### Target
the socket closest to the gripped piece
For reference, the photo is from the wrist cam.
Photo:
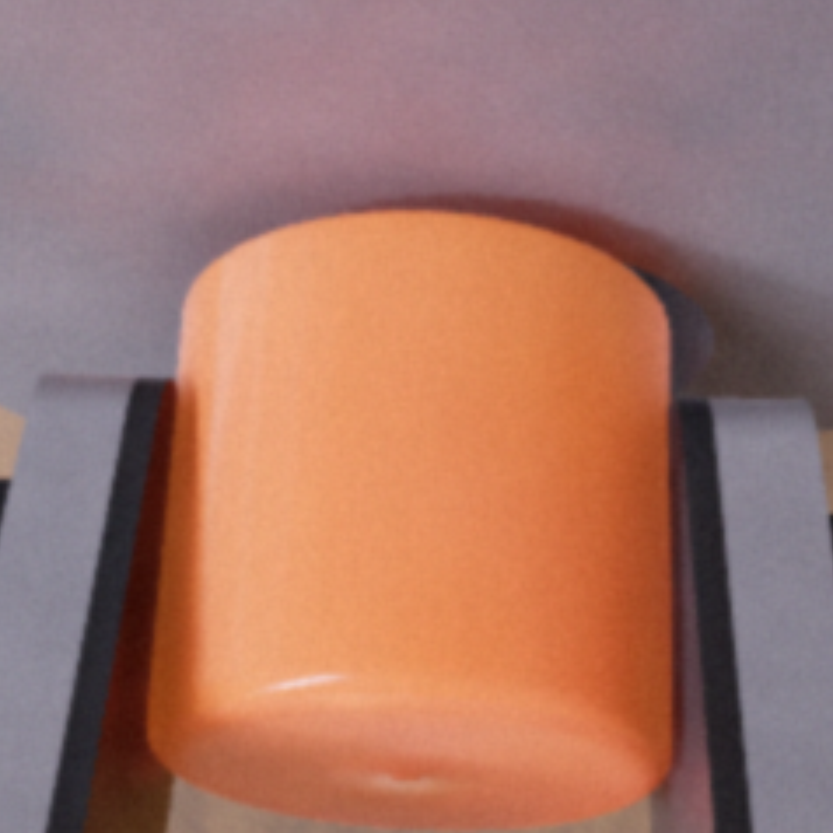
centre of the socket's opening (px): (476, 345)
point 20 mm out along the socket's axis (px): (466, 671)
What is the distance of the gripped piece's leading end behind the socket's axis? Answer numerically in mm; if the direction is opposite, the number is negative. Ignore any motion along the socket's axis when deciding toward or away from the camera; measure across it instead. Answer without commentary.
-8
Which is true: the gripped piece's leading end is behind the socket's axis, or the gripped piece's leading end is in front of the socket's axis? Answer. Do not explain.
in front
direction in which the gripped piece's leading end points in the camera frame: [0.06, -0.87, 0.49]
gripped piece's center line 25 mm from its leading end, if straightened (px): (404, 784)
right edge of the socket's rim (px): (712, 354)
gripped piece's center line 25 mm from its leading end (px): (405, 778)
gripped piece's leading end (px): (424, 332)
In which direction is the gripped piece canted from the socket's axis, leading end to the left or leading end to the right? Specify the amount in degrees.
0 deg
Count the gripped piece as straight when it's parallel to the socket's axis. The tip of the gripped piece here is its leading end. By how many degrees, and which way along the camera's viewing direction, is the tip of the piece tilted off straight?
3° away from the camera
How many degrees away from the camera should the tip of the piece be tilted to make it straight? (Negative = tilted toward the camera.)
-3°
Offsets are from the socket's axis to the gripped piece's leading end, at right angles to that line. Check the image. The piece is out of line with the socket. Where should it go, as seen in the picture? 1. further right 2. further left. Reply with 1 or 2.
1
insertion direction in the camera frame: [0.06, -0.90, 0.44]
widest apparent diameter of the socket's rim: 470 px
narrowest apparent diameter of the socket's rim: 191 px
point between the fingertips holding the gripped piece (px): (414, 585)
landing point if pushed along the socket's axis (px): (426, 286)
